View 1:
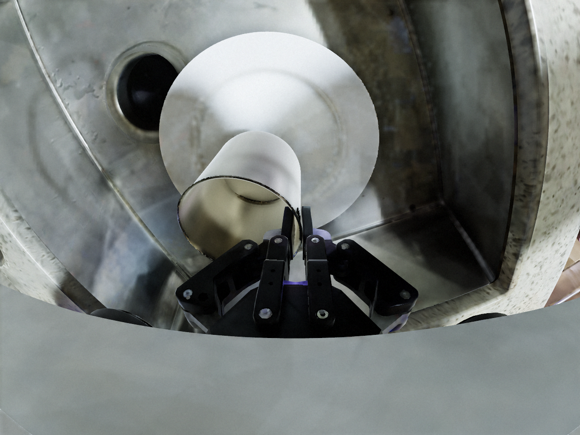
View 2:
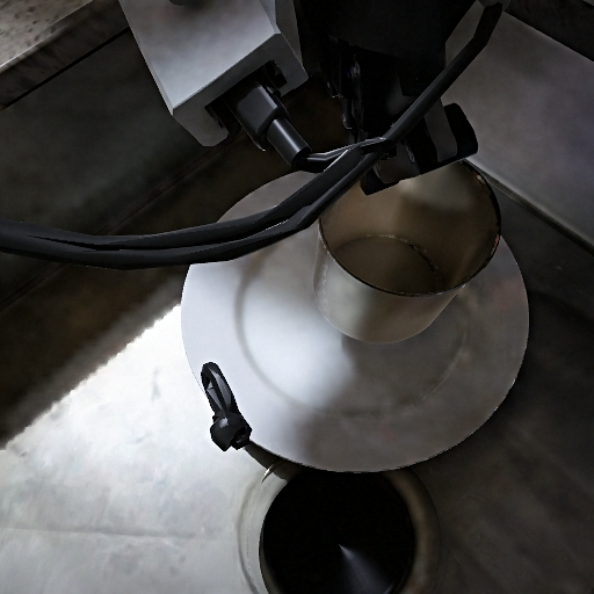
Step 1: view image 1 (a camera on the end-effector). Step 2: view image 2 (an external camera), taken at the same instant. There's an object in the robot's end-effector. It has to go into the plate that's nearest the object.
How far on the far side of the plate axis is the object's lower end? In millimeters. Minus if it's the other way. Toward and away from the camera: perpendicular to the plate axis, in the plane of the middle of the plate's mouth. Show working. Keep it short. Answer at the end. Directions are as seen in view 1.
View 1: leading end at (259, 168), plate at (263, 151)
View 2: leading end at (377, 288), plate at (355, 300)
Let g be the gap along the axis, d the offset away from view 1's camera, and s the offset to the right in view 1
s ≈ 0.2 mm
In view 1 it looks 17.3 mm out along the axis: 0.39 g + 0.92 d = 17.3
In view 2 it looks 7.9 mm out along the axis: 0.47 g + 0.13 d + 0.87 s = 7.9
Solving: g = 12.7 mm, d = 13.4 mm
Answer: +13.4
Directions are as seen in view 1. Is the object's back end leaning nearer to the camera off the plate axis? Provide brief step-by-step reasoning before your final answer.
Leading end at (259, 168)
50 mm back along its center line: (250, 202)
If it were straight, that would be at (252, 196)
The difference has a component of 6.6 px further from the camera
At about 1.05 px/mm, that's 6.6 / 1.05 = 6.3 mm
Its back end leans asin(6.3 / 50) = 7° that way, so its leading end points nearer to the camera
Answer: no
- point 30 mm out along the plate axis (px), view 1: (260, 163)
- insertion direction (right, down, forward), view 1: [0.01, -0.59, 0.81]
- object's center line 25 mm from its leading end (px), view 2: (384, 267)
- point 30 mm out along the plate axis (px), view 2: (356, 276)
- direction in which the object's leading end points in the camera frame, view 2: [-0.06, 0.48, 0.87]
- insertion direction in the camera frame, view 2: [0.06, 0.48, 0.88]
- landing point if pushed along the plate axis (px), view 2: (376, 297)
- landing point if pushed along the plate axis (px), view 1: (260, 163)
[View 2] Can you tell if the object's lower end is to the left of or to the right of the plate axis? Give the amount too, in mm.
13.2 mm right
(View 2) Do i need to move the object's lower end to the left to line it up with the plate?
yes
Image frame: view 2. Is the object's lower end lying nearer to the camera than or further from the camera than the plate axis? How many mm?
2.6 mm further
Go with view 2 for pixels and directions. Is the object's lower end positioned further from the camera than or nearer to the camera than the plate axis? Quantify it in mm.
2.6 mm further
